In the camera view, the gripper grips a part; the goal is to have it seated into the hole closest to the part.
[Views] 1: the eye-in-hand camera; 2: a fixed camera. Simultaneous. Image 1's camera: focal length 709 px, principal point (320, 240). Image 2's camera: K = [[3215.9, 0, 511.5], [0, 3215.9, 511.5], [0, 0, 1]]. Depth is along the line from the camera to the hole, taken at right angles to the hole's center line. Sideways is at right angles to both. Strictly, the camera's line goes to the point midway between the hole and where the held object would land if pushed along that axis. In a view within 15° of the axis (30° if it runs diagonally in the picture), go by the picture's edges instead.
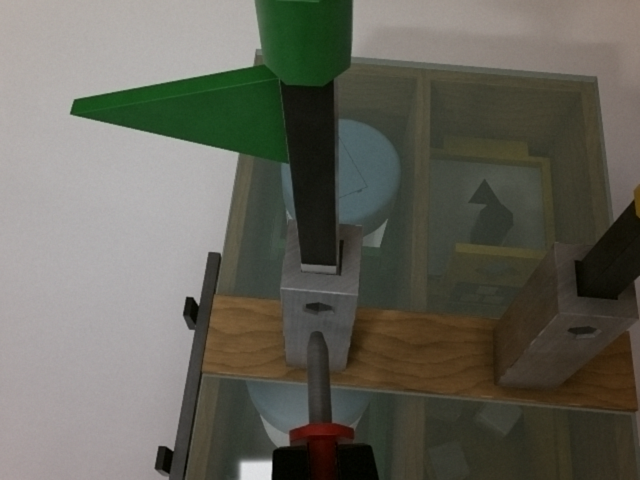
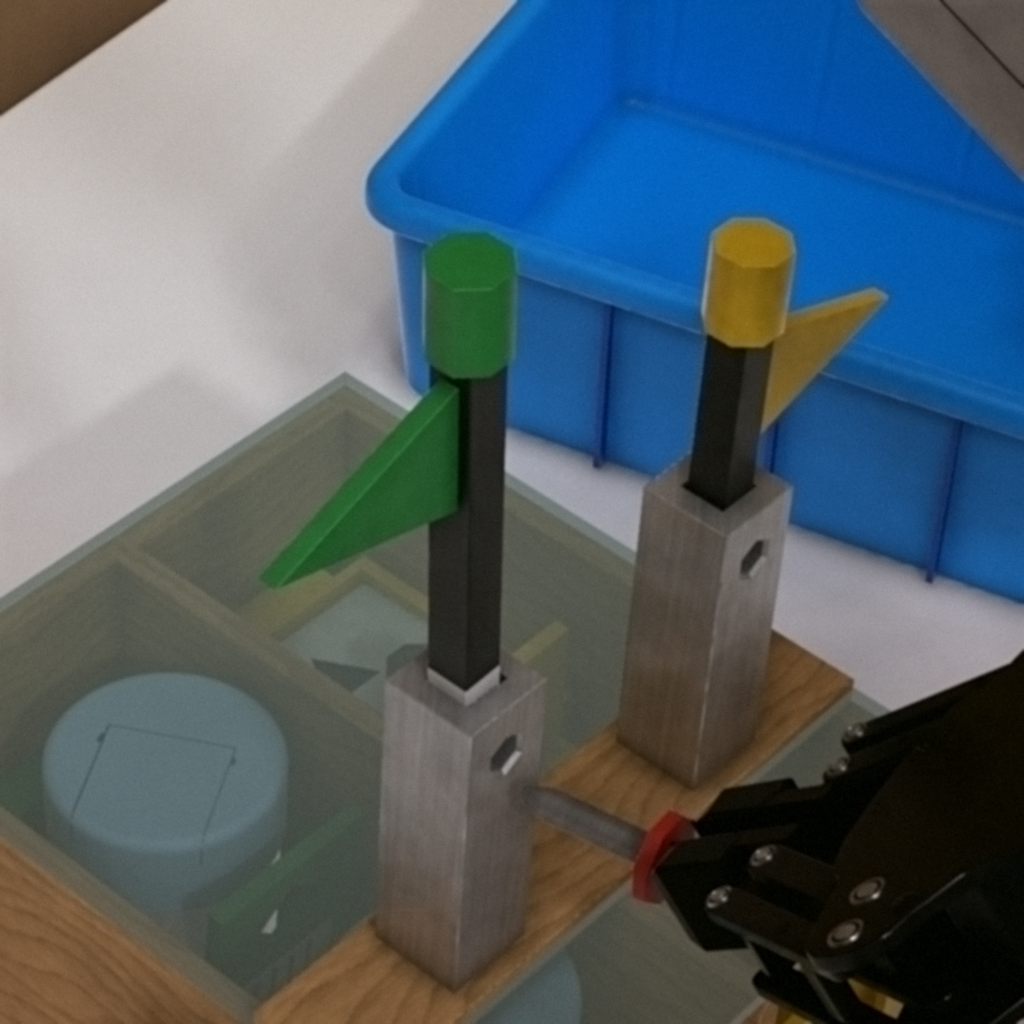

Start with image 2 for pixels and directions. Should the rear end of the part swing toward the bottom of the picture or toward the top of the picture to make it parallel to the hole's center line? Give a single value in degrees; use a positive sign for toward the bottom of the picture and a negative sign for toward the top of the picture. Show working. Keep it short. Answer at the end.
Leading end at (524, 793)
20 mm back along its center line: (621, 838)
If it were straight, that would be at (612, 853)
The difference has a component of 17.4 px toward the top of the picture
At about 5.86 px/mm, that's 17.4 / 5.86 = 3.0 mm
Its rear end leans asin(3.0 / 20) = 9° that way, so its leading end points toward the bottom of the picture
Final answer: +9
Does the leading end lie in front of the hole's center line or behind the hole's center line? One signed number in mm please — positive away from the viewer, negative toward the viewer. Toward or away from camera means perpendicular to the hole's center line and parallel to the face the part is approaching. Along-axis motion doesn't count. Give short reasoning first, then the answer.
Image 2: leading end at (524, 793), hole at (505, 755)
Image 1: leading end at (316, 333), hole at (318, 308)
Let g be the gap along the axis, d the offset away from image 2's camera, and s the offset downward in image 2
s ≈ 3.6 mm
In image 2 it looks 6.3 mm out along the axis: 0.9 g + 0.43 d = 6.3
In image 1 it looks 0.0 mm across the axis (right is positive): 0.61 d - 0.79 s = 0.0
Solving: g = 4.8 mm, d = 4.7 mm
Final answer: +4.7
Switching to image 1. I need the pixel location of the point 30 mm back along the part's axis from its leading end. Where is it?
(321, 444)
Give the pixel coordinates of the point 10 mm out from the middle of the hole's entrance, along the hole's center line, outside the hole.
(315, 344)
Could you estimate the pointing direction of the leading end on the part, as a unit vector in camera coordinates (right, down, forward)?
[-0.05, -0.86, 0.51]
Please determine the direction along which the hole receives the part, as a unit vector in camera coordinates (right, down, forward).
[0.09, -0.89, 0.45]
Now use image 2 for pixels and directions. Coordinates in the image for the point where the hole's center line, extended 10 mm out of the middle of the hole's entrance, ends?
(549, 785)
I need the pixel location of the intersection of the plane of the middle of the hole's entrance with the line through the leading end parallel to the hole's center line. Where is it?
(503, 779)
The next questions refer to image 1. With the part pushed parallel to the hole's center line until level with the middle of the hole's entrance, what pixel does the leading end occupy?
(317, 316)
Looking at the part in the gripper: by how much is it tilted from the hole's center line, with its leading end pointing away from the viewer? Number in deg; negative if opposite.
+4
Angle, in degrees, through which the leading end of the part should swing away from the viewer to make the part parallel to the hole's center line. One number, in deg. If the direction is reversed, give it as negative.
-4
